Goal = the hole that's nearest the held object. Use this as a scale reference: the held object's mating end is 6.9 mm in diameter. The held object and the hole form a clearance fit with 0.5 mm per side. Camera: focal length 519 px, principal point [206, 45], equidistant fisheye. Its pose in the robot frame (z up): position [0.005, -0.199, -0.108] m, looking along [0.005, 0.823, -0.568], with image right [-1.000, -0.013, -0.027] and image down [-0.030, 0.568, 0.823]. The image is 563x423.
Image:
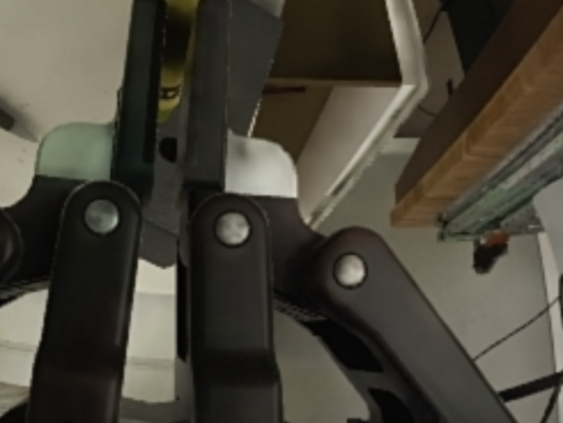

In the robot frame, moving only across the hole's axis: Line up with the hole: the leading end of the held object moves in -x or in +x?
-x
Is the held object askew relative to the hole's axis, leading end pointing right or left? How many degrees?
right, 16°
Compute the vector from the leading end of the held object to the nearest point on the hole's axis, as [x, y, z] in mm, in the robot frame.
[-6.2, 2.8, 4.7]
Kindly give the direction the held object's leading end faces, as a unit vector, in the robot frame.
[0.13, 0.99, -0.01]
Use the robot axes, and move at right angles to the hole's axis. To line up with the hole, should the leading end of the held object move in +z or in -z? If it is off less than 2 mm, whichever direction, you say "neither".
+z
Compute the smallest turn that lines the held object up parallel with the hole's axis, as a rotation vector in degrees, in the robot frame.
[1, 0, -16]
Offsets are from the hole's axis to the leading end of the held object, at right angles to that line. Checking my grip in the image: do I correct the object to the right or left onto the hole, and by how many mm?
Right, 6.6 mm
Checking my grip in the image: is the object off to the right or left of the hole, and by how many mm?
Left, 6.6 mm
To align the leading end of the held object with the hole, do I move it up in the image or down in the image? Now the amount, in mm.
down, 4.9 mm
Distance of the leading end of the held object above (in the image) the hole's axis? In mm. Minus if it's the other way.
+4.9
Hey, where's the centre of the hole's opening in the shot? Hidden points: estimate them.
[171, 149]
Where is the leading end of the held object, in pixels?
[160, 118]
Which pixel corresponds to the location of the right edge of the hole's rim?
[184, 151]
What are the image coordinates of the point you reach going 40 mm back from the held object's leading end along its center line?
[173, 36]
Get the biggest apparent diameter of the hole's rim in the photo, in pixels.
27 px
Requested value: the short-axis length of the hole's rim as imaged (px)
24 px
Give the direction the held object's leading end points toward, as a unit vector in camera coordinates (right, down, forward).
[-0.14, 0.55, 0.82]
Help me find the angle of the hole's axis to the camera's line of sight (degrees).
30°
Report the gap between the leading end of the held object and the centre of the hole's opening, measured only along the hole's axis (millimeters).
8.3 mm
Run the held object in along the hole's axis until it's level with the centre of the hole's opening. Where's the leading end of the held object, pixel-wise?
[150, 130]
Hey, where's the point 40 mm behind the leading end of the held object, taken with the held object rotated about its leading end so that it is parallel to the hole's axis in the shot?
[226, 44]
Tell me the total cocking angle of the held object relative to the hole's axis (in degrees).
16°
